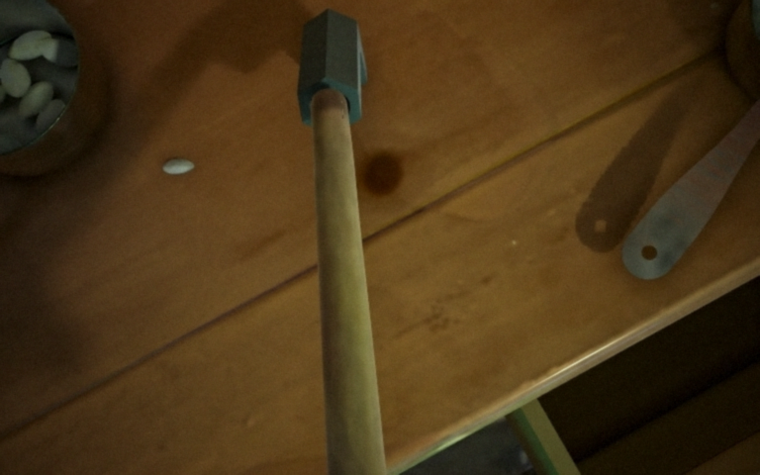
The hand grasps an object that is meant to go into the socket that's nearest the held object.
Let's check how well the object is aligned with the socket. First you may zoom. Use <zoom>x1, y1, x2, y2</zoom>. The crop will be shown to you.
<zoom>260, 10, 420, 170</zoom>
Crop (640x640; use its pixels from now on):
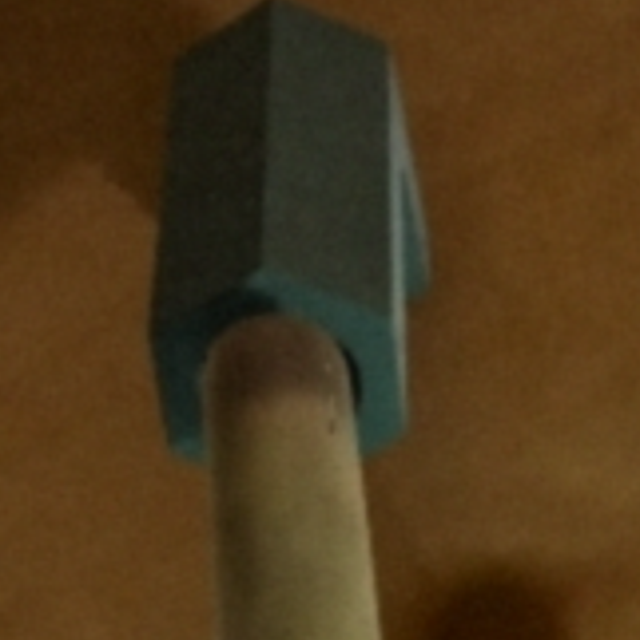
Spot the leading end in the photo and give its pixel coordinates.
[273, 356]
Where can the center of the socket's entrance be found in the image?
[279, 387]
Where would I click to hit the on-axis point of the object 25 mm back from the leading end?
[289, 560]
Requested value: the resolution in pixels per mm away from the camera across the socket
10.2
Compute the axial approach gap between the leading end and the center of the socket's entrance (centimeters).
0.54 cm
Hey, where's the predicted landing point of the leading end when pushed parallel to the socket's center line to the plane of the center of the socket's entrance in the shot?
[274, 318]
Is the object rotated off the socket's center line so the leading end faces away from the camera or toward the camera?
toward
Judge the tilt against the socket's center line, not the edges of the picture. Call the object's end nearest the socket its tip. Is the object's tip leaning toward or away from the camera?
It's leaning toward the camera.
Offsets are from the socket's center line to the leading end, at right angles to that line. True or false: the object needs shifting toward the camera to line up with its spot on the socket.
False
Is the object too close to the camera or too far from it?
Too close
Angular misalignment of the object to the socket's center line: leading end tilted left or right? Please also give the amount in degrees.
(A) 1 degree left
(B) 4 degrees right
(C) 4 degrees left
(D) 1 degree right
C
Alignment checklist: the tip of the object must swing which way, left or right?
right
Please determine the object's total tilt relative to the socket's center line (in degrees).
5 degrees
